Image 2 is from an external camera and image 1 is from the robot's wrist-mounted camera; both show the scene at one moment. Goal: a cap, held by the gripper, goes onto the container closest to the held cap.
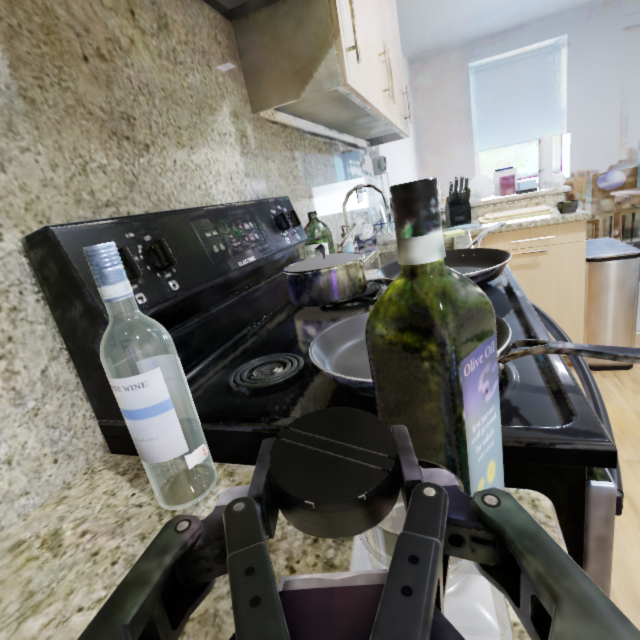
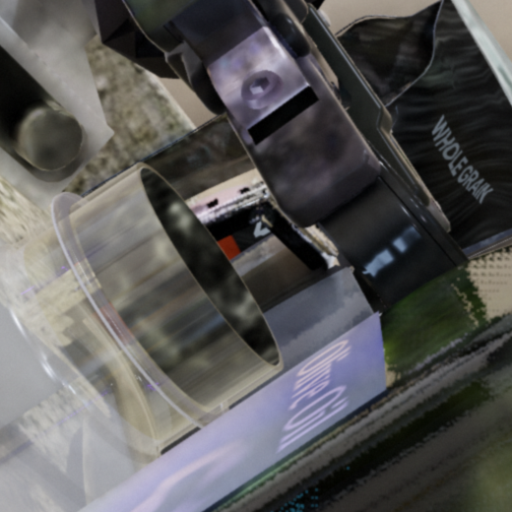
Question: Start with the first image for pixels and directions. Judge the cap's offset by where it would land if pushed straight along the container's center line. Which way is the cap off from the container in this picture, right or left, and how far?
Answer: Left, 33 mm
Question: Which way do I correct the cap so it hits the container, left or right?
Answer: right
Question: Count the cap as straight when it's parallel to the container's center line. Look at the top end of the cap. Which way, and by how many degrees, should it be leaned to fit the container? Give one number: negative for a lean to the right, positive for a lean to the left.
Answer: +3°
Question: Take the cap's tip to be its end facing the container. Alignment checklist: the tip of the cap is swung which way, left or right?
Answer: left
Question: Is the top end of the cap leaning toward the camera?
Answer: Yes
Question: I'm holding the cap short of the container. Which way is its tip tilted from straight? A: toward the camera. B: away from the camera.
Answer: B
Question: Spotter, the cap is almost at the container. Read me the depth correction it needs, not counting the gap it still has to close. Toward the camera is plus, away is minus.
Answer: -10 mm
